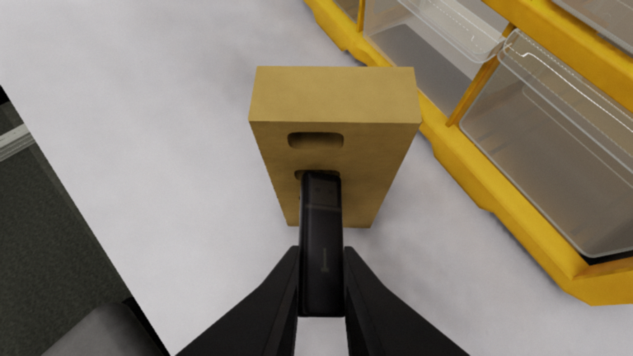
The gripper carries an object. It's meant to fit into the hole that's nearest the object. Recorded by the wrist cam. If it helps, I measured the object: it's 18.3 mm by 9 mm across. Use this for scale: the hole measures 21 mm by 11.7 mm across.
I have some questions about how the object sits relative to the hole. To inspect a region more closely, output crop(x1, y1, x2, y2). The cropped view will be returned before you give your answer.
crop(240, 150, 430, 340)
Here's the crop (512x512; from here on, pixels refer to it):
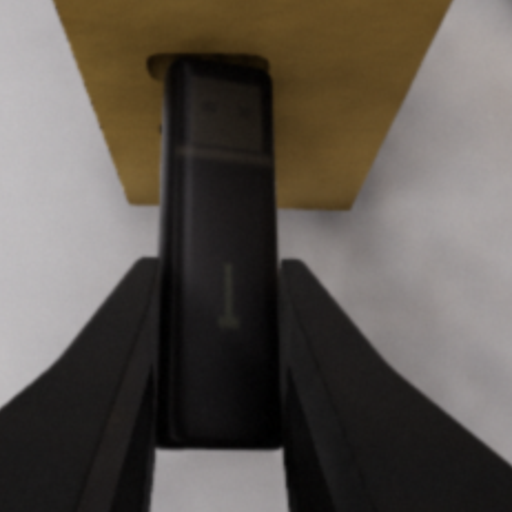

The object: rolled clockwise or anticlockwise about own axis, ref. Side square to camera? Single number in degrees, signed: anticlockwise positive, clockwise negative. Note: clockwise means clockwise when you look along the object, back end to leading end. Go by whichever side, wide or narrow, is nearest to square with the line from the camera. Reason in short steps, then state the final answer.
Across its leading end, its midline runs from (166, 62) to (267, 79)
Square to the camera, that would run from (164, 71) to (271, 71)
So it's rolled about 20° clockwise
=> -20

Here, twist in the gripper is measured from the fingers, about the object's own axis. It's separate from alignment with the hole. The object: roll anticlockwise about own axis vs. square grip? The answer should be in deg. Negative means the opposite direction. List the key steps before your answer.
Across its leading end, its midline runs from (166, 62) to (267, 79)
Square in the fingers, that would run from (164, 71) to (271, 71)
So it's rolled about 20° clockwise
=> -20

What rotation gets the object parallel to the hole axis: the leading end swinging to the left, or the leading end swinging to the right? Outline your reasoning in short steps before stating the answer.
Leading end at (218, 71)
50 mm back along its center line: (218, 384)
If it were straight, that would be at (208, 384)
The difference has a component of 9.7 px to the right
At about 7.04 px/mm, that's 9.7 / 7.04 = 1.4 mm
Its back end leans asin(1.4 / 50) = 2° that way, so its leading end points to the left
=> Right

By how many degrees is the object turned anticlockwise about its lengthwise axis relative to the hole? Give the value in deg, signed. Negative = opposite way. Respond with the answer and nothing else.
-21

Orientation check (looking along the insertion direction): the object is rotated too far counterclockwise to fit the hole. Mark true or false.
False
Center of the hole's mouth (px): (207, 69)
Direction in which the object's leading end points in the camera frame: [0.01, -0.89, 0.46]

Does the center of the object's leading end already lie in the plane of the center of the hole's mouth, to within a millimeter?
Yes
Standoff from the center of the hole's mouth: 0.5 mm
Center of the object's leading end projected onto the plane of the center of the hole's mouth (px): (218, 68)
